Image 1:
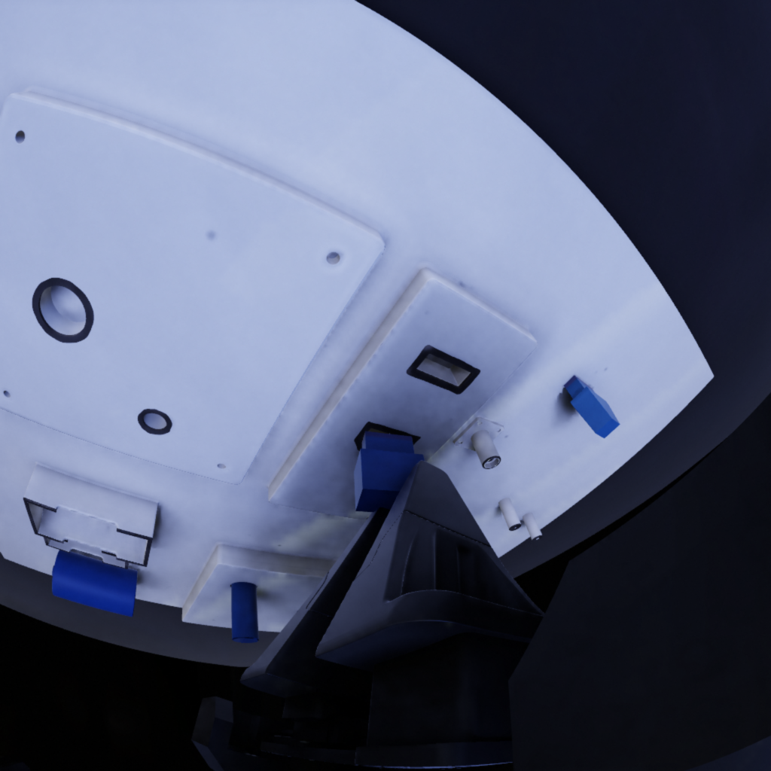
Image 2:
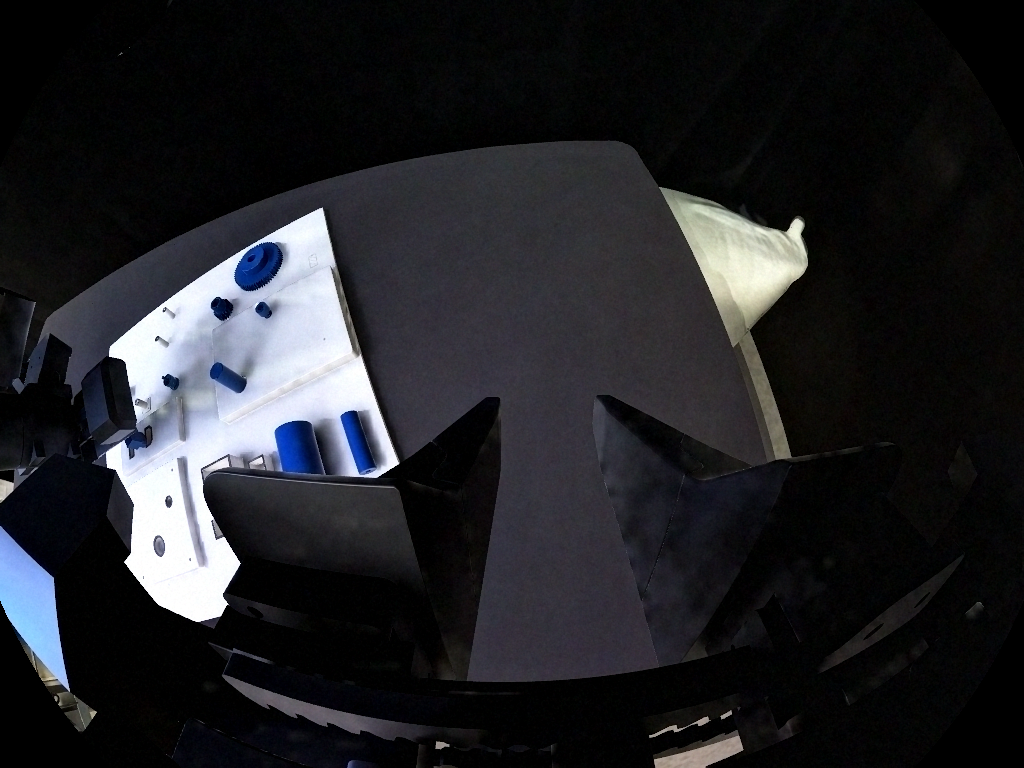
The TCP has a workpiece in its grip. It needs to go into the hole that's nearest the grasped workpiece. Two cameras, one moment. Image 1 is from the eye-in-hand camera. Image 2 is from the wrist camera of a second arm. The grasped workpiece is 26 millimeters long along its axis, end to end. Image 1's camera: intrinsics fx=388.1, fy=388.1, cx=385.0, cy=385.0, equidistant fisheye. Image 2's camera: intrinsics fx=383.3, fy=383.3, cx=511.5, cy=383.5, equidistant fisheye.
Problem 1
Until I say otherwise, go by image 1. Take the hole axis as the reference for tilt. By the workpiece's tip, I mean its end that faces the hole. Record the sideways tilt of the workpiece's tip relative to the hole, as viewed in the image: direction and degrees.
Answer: Right, 6°
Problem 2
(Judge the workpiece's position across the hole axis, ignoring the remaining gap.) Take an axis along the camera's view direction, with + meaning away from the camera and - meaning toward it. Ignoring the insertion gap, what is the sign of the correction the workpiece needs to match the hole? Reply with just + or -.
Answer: +
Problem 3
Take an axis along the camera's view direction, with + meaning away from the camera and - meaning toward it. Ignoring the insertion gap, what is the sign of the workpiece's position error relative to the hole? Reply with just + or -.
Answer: -
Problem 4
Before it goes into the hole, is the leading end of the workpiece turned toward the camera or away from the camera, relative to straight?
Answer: away
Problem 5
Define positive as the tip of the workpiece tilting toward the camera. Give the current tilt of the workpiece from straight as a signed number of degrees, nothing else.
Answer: -4
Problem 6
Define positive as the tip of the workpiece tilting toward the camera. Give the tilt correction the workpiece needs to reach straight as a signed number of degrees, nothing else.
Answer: 4
